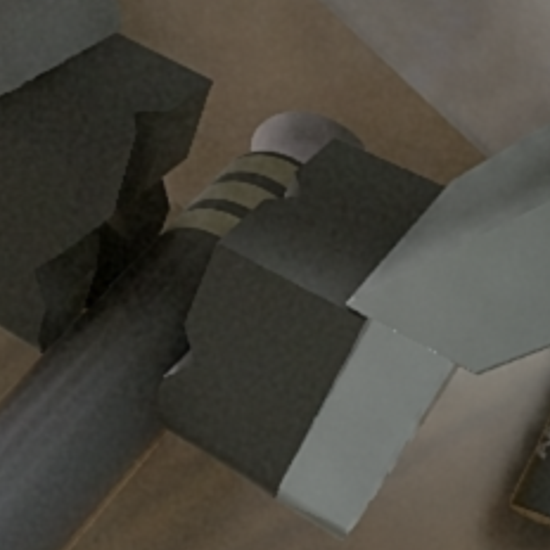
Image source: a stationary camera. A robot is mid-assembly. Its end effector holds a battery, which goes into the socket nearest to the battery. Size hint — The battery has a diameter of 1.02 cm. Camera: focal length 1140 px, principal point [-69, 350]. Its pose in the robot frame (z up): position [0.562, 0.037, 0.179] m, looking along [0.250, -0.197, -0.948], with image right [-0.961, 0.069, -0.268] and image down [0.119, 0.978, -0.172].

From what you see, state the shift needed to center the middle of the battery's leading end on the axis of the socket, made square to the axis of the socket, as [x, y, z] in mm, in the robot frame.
[1.0, 1.4, -3.5]

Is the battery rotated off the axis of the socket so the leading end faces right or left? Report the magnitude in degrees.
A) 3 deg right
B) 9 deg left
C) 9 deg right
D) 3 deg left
C

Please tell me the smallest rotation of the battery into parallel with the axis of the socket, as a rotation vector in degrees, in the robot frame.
[-8, 1, 7]

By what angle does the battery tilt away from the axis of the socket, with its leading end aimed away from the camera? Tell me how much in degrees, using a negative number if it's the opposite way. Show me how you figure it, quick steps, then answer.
If it were straight, the battery would be seen about 48° from end-on
It's seen about 42° from end-on
Its tail end leans 48 - 42 = 6° towards the camera, so its leading end points away from the camera
Answer: +6

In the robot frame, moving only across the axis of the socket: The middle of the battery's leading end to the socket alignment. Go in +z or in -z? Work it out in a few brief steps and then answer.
Move right ≈ 0.4 mm, along [-0.81, 0.57, -0.12]
Move away from the camera ≈ 3.9 mm, along [0.34, 0.30, -0.89]
z: 0.4 × -0.12 + 3.9 × -0.89 = -3.5 mm
Answer: -z

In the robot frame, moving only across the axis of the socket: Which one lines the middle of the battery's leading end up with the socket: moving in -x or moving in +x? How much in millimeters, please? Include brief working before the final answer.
Move right ≈ 0.4 mm, along [-0.81, 0.57, -0.12]
Move away from the camera ≈ 3.9 mm, along [0.34, 0.30, -0.89]
x: 0.4 × -0.81 + 3.9 × 0.34 = 1.0 mm
Answer: +x, 1.0 mm

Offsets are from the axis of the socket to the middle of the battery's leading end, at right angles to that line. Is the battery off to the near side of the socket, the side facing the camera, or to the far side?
near

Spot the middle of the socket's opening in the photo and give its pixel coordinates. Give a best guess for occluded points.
[310, 161]

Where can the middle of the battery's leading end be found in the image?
[284, 196]

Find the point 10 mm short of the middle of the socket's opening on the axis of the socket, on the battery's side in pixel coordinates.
[267, 237]

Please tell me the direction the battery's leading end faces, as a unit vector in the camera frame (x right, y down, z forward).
[0.63, -0.59, 0.50]

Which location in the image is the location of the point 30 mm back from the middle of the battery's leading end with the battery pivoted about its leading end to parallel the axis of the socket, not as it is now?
[123, 479]

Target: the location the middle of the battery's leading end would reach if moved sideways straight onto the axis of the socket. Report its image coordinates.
[273, 226]

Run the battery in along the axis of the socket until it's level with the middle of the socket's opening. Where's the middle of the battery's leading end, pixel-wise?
[322, 130]
